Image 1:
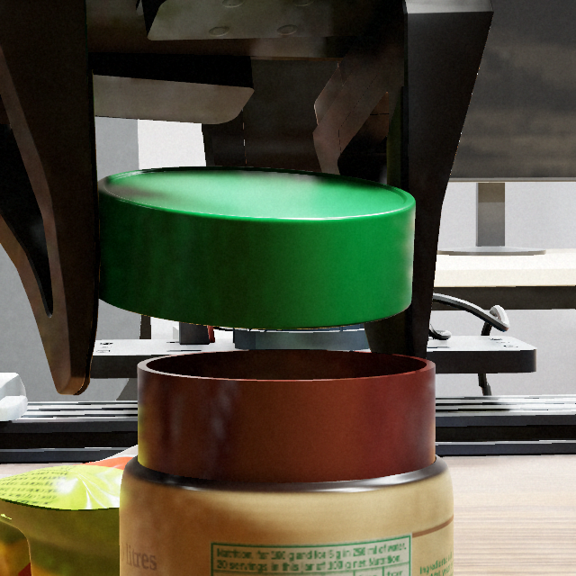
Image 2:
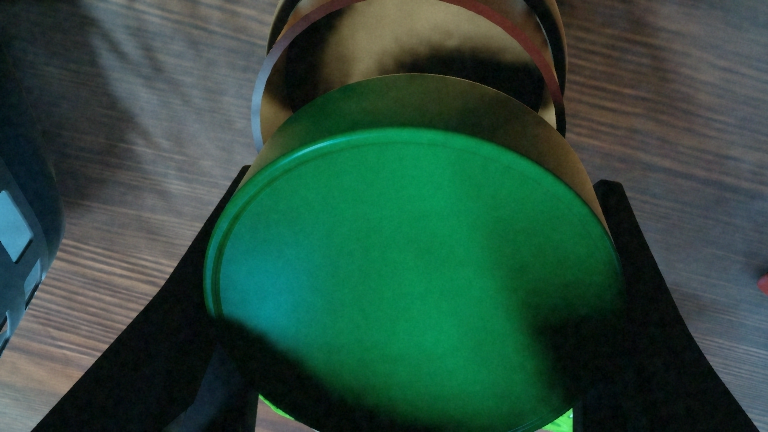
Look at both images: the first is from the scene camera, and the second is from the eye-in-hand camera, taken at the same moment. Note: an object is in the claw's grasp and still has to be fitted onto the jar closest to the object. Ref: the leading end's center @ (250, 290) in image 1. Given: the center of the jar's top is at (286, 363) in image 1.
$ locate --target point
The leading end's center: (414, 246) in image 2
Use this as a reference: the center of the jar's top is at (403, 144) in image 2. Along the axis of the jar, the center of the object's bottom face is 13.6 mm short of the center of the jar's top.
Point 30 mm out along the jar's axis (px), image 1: (286, 211)
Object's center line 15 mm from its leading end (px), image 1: (254, 218)
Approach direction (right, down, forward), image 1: [0.00, 1.00, 0.06]
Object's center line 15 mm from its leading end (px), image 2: (409, 298)
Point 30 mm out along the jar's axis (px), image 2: (388, 256)
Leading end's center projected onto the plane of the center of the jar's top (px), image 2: (418, 200)
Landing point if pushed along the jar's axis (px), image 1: (251, 357)
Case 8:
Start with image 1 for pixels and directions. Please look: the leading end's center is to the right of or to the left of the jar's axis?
Left
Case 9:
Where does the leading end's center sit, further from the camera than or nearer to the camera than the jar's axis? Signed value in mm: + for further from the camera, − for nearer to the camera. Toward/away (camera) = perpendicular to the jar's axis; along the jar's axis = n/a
12
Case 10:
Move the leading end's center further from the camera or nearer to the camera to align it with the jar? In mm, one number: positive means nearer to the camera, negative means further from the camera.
12
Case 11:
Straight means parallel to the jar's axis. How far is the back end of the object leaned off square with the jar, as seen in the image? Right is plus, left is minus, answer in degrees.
3°
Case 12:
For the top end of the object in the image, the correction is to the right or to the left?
left
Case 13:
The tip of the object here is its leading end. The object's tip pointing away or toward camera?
away
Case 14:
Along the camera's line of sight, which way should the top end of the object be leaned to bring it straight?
Away from the camera
